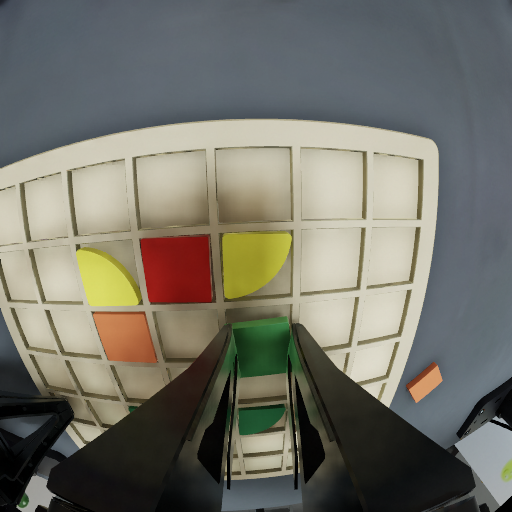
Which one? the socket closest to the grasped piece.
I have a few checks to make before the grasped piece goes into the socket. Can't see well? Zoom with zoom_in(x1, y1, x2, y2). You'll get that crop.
zoom_in(200, 270, 320, 390)
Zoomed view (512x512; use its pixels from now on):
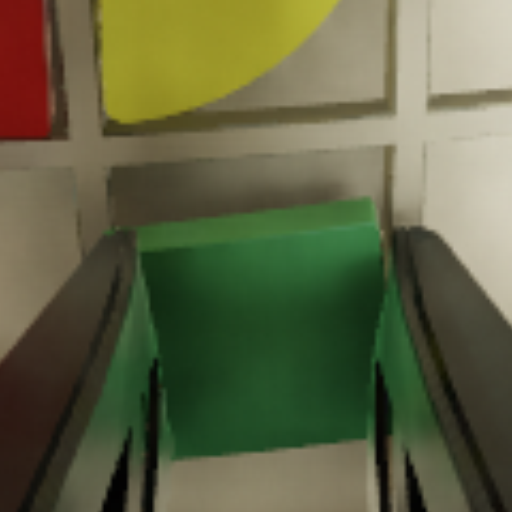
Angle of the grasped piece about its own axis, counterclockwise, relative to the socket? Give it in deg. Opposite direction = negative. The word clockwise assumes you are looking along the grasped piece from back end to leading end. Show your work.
Across its leading end, its midline runs from (126, 337) to (386, 306)
Matched to the socket, that would run from (124, 324) to (387, 319)
So it's rolled about 7° counterclockwise
So: 7
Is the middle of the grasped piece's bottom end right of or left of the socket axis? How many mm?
Left, 0.8 mm
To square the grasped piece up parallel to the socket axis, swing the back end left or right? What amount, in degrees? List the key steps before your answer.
Leading end at (255, 323)
10 mm back along its center line: (255, 388)
If it were straight, that would be at (267, 389)
The difference has a component of 12.4 px left
At about 11.41 px/mm, that's 12.4 / 11.41 = 1.1 mm
Its back end leans asin(1.1 / 10) = 6° that way, so its leading end points right
So: Right, 6°
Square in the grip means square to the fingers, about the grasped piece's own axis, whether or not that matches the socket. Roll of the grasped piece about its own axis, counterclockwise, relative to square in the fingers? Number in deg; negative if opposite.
8
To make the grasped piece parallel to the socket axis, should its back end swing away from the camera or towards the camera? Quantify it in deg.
Away, 2°
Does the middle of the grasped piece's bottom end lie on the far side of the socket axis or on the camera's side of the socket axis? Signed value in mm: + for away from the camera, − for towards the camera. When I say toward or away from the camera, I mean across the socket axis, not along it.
3.2
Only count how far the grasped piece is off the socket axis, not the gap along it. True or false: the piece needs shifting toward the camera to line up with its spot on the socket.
True
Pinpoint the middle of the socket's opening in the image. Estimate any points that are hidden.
(255, 276)
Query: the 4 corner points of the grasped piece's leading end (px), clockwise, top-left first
(99, 227), (373, 193), (397, 404), (152, 432)
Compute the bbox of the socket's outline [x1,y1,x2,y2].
[106, 145, 393, 390]
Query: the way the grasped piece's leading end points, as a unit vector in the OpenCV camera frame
[0.02, -0.26, 0.96]
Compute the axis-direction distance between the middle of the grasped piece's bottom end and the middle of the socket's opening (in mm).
3.3 mm
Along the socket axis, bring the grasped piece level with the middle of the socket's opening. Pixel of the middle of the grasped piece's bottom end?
(252, 304)
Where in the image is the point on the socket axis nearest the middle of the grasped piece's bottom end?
(258, 295)
